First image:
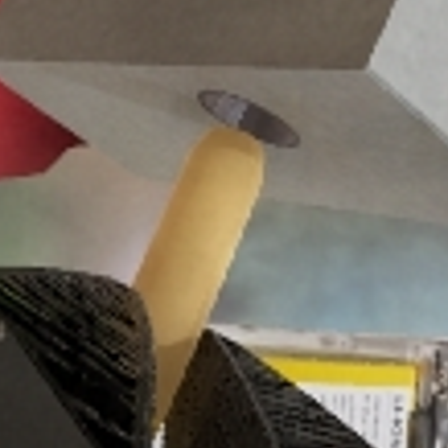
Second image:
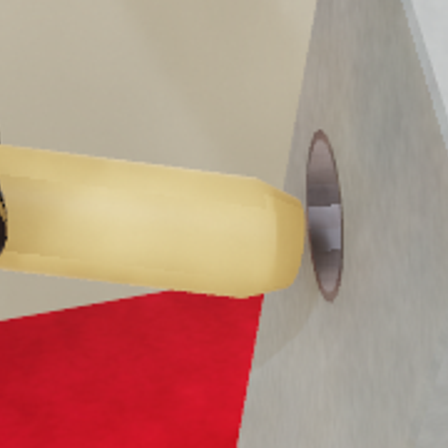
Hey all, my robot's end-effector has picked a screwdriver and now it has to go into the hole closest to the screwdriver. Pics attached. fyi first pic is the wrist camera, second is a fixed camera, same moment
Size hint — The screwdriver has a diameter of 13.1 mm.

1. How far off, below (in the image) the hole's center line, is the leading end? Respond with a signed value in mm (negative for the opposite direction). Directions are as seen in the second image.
3

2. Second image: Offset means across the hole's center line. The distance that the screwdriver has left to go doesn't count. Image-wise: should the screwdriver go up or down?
Up

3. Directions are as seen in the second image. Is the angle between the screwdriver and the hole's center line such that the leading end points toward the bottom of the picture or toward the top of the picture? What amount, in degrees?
down, 10°

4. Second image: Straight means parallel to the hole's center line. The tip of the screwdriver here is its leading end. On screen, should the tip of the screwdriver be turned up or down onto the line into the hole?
up

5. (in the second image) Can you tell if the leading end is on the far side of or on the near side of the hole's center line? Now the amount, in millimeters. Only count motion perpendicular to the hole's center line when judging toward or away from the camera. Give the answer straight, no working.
far side, 1 mm

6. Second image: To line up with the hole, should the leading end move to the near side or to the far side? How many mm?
near side, 1 mm

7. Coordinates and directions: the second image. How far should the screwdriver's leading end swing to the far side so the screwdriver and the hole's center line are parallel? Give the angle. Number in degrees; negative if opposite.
-7
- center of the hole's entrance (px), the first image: (248, 119)
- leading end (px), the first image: (235, 142)
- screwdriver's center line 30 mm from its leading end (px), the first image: (170, 299)
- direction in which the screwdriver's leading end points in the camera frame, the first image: [0.34, -0.75, 0.57]
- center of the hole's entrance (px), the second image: (323, 215)
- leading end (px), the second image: (290, 242)
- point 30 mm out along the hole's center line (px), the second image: (50, 232)
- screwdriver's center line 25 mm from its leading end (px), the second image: (67, 214)
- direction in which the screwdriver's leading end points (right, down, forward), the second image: [0.94, 0.17, 0.29]
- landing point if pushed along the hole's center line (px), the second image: (323, 240)
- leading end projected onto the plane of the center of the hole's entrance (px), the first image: (245, 123)

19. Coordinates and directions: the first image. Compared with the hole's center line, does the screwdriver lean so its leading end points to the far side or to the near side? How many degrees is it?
far side, 12°

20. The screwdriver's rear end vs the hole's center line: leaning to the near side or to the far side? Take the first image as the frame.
near side
